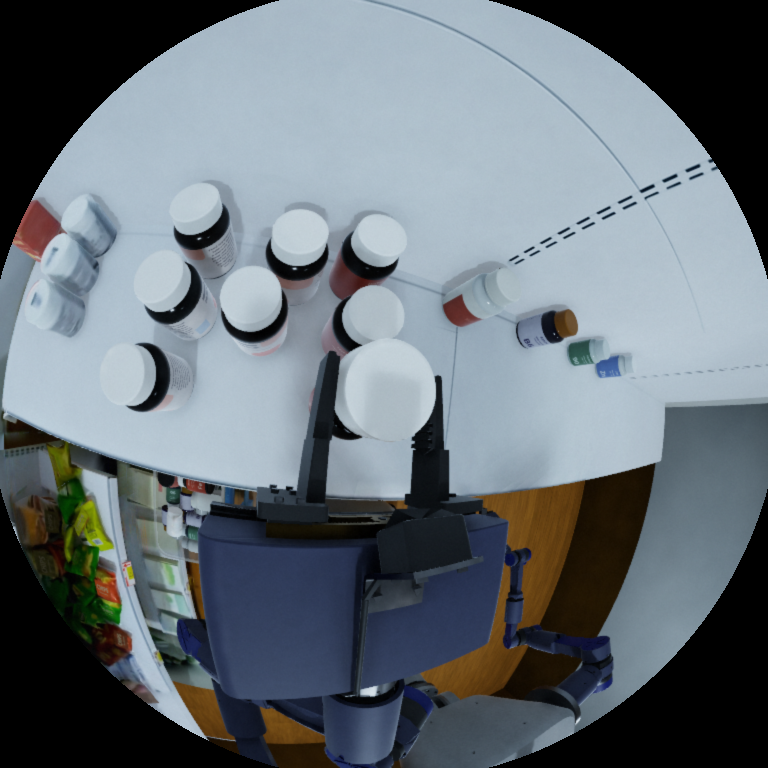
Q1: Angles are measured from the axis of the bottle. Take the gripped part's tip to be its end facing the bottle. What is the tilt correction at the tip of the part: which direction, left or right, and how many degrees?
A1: Right, 5°

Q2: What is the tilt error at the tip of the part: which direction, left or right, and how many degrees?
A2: Left, 5°

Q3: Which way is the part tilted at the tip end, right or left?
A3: Left

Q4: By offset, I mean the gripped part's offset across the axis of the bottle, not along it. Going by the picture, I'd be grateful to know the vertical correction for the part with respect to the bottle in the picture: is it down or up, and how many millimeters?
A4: Down, 8.6 mm

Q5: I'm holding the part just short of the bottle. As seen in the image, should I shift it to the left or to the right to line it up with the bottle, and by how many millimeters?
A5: To the right, 9.4 mm
